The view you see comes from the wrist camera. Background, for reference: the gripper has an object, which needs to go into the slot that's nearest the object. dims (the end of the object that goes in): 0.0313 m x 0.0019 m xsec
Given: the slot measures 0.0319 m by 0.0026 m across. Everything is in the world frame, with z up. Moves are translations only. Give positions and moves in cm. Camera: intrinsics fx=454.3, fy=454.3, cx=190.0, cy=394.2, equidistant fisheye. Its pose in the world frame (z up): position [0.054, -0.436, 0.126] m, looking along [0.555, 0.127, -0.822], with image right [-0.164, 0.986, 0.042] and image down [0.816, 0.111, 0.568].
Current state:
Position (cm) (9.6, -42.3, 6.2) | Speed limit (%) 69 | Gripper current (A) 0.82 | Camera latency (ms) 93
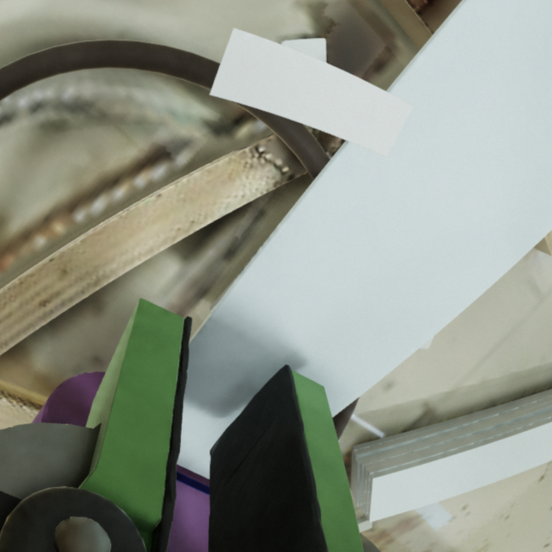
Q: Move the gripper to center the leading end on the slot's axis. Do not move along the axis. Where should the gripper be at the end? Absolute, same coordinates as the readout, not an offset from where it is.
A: (9.6, -42.4, 6.4)
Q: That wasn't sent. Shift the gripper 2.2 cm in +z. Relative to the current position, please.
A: (0.0, 0.0, 2.2)
